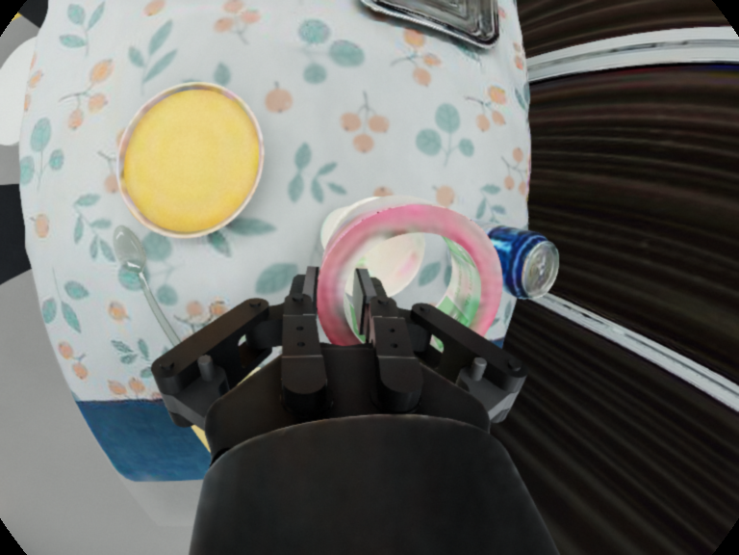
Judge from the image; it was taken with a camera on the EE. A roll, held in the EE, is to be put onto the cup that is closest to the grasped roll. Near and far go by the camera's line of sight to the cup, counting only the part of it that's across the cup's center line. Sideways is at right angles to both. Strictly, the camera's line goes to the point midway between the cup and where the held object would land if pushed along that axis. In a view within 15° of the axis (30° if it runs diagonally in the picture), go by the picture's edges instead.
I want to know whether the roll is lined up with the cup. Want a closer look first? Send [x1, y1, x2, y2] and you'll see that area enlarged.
[270, 100, 530, 360]
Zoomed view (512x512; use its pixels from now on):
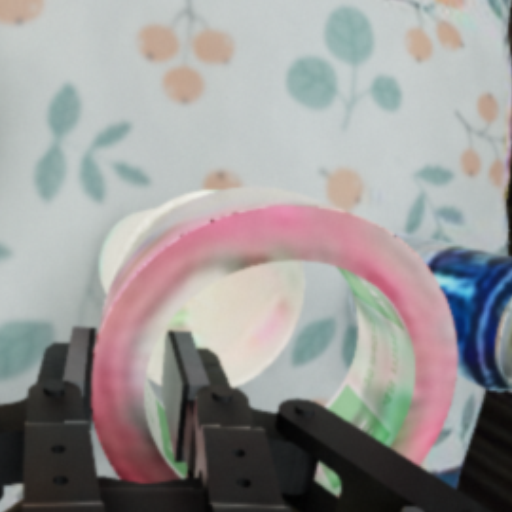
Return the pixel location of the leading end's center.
(252, 342)
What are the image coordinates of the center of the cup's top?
(214, 295)
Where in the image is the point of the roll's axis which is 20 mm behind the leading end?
(266, 364)
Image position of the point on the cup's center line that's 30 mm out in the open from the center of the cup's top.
(249, 314)
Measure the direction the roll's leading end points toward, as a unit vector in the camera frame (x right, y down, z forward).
[-0.12, -0.35, 0.93]
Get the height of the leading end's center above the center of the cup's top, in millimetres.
23
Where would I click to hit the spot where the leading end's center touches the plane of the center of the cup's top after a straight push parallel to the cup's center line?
(226, 326)
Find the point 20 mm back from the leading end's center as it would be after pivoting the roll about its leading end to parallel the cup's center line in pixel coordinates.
(280, 359)
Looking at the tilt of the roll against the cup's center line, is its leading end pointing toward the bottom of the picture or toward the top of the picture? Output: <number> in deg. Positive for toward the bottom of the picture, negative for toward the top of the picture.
-10
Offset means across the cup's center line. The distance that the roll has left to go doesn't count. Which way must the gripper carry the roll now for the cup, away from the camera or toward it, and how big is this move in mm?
Toward the camera, 11 mm.
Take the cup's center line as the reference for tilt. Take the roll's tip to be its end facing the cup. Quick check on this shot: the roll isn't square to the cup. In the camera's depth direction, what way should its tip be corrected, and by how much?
Toward the camera, 10°
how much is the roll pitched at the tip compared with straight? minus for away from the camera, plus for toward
-10°
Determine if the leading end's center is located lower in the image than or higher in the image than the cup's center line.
lower
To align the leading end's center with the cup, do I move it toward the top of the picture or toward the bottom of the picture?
up
